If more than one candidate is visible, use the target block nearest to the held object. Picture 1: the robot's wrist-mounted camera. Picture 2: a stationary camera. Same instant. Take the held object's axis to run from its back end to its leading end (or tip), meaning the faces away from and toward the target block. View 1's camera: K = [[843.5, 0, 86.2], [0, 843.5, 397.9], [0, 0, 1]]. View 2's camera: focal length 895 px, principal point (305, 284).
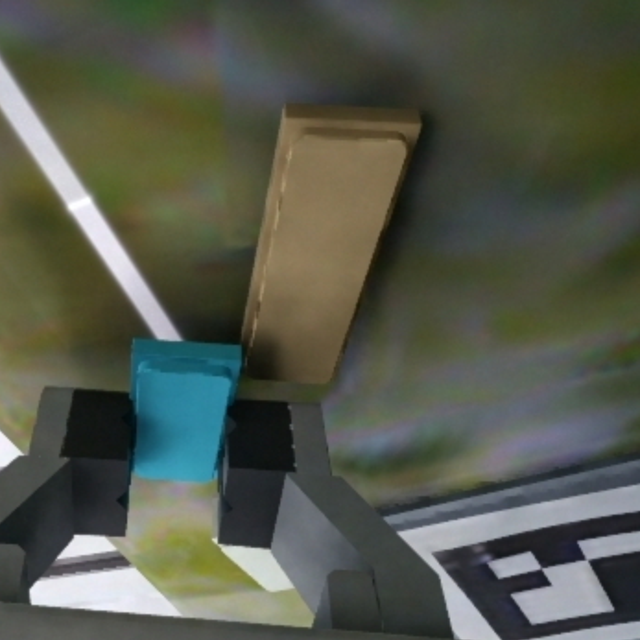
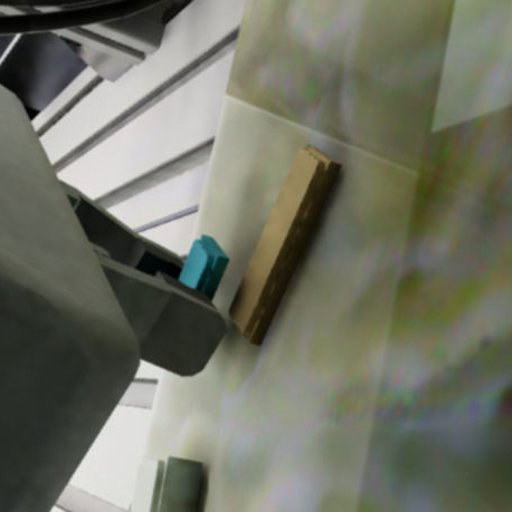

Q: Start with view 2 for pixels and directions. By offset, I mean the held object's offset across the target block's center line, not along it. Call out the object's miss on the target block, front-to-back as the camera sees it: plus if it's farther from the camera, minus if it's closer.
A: +23 mm
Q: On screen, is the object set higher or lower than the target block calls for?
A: lower
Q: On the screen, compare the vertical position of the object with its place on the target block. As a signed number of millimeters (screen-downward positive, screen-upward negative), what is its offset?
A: +20 mm
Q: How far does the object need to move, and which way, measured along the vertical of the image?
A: 20 mm toward the top
